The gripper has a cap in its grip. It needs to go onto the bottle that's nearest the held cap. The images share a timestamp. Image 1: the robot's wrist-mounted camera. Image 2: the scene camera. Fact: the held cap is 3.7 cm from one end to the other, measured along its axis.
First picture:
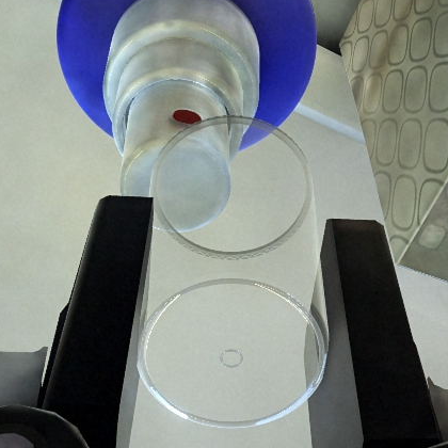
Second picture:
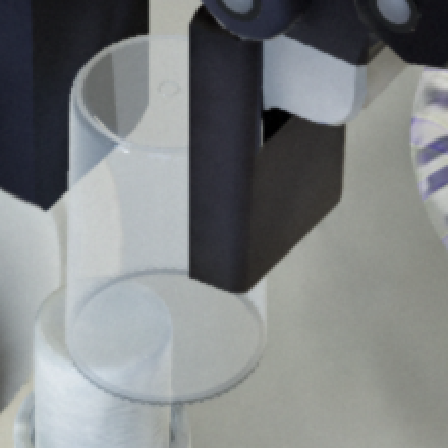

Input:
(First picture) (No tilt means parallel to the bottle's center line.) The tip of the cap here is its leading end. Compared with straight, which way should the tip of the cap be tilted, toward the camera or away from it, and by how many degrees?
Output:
Toward the camera, 2°
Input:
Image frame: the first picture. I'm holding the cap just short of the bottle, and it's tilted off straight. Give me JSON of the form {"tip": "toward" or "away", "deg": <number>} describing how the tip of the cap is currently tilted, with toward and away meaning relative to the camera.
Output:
{"tip": "away", "deg": 2}
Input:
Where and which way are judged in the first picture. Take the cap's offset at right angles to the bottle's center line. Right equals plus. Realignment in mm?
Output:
-8.0 mm
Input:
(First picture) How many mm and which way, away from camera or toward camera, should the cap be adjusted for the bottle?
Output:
0.9 mm away from the camera.
